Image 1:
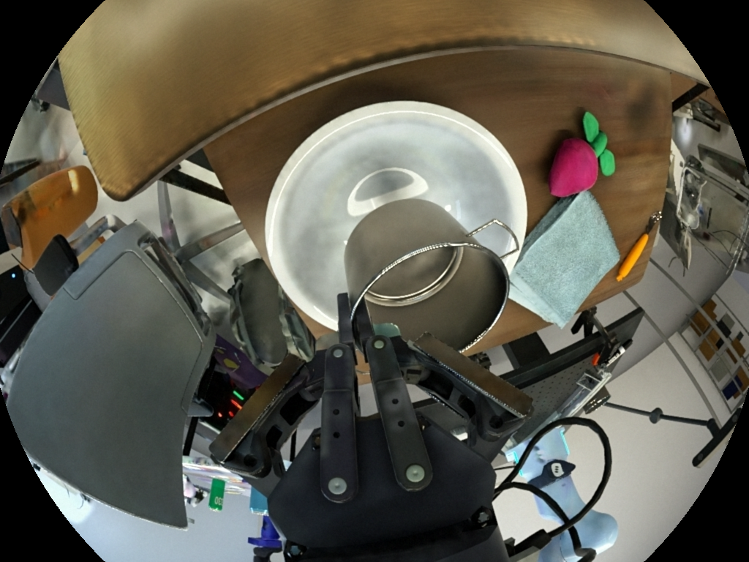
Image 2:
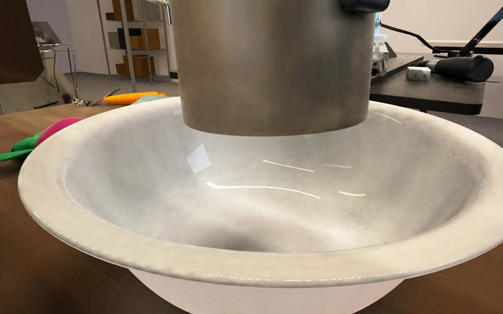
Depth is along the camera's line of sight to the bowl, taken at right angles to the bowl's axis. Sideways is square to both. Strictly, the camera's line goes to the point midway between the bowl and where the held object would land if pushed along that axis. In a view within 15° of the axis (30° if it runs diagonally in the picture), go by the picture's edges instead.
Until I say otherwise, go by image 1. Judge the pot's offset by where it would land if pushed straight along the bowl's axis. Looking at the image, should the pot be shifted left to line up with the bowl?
No
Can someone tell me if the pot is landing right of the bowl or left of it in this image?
It's landing left of it.
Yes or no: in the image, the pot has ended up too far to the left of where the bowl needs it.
Yes
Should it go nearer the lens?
Yes
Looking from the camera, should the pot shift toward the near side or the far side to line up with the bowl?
Near side
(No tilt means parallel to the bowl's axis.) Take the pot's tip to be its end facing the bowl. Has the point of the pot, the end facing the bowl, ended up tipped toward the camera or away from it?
Toward the camera
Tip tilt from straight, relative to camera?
3° toward the camera.
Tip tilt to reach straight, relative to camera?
3° away from the camera.
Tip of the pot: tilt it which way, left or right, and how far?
5° to the right
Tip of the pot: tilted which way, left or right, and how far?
5° to the left
